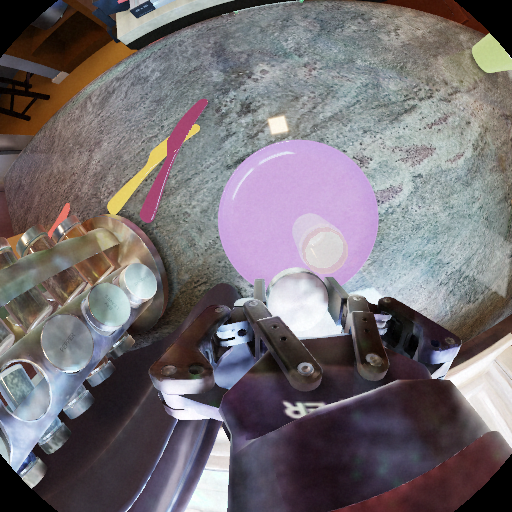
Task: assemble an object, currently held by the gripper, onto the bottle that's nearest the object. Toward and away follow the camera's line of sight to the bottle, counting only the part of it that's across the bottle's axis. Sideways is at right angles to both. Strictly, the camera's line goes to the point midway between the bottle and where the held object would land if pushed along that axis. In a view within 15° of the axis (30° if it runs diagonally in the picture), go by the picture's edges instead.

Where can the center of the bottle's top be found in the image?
(326, 252)
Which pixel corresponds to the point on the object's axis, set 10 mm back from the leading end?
(297, 301)
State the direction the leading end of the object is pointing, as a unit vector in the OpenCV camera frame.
[0.01, -0.13, 0.99]
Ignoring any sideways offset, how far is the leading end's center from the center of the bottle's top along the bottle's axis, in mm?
27.0 mm
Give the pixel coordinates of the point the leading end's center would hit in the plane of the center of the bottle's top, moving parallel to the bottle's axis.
(292, 281)
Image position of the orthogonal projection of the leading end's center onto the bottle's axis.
(334, 264)
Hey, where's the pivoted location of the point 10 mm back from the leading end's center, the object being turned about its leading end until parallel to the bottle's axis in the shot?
(296, 303)
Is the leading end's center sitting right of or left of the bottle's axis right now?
left
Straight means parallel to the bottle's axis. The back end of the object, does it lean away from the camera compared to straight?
No
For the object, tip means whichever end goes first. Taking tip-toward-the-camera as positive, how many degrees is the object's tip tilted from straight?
-8 degrees
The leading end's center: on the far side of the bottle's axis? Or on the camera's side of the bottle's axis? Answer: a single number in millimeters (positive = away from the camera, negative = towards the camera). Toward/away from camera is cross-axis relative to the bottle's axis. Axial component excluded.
12.3
